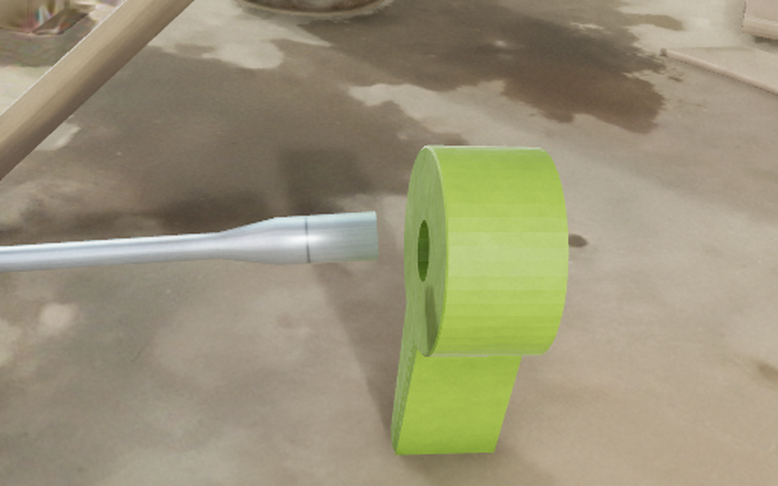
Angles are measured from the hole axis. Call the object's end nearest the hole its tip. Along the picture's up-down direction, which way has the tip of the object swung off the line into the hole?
Upward

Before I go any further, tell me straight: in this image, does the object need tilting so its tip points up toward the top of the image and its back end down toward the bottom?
No

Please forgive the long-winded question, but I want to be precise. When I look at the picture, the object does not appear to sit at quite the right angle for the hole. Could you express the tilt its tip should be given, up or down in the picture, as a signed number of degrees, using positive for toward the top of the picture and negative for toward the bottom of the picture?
-5.2°

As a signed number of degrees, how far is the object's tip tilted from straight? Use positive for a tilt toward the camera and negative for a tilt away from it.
+8.9°

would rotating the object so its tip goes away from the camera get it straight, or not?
yes

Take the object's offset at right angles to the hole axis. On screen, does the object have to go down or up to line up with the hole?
Down

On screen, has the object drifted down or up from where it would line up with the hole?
Up

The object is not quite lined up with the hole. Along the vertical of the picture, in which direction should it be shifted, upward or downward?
Downward
